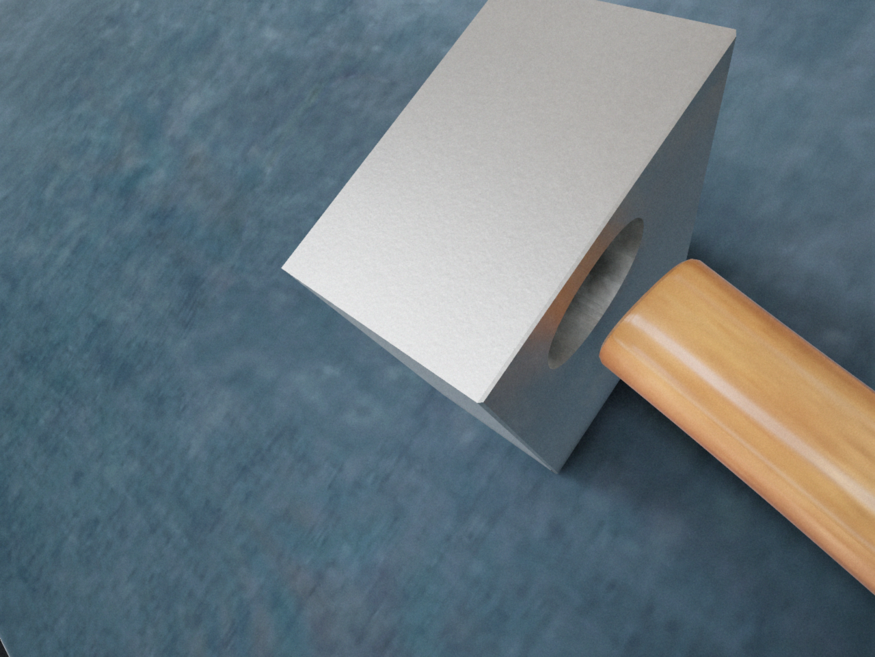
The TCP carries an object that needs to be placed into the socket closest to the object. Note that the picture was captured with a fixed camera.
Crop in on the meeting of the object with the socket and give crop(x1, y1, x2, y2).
crop(435, 90, 875, 530)
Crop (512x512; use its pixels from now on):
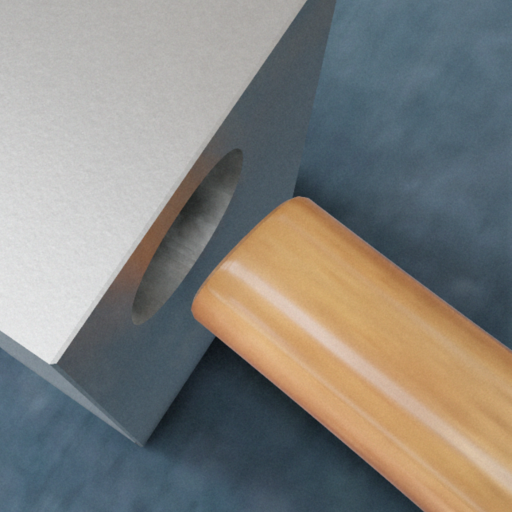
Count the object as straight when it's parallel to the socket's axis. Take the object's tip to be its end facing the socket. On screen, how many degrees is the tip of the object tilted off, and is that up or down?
11°, up
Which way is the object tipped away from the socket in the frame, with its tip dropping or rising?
rising
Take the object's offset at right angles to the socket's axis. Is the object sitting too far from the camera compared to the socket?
Yes
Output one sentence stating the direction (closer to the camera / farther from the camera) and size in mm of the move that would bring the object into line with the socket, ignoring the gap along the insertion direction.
Move it 11 mm closer to the camera.
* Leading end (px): (241, 253)
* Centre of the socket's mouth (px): (188, 239)
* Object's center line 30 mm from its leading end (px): (395, 372)
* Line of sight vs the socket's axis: 76 degrees
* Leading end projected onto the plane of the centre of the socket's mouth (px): (207, 236)
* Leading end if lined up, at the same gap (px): (225, 257)
